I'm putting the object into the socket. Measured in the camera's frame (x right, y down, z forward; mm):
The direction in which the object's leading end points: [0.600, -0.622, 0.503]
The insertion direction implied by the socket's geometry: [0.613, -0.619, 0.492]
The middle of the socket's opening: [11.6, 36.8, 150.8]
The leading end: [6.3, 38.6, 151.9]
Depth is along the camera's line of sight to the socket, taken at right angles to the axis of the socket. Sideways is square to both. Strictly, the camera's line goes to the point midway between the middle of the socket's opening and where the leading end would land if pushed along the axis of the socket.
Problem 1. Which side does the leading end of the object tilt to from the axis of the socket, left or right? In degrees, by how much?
Left, 1°
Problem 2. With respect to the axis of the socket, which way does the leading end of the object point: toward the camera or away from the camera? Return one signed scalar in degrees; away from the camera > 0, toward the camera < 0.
1
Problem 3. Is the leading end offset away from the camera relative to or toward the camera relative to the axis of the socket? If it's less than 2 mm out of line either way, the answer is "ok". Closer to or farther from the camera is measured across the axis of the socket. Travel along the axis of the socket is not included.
Away
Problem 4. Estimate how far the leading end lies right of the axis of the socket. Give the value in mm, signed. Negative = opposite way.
-3
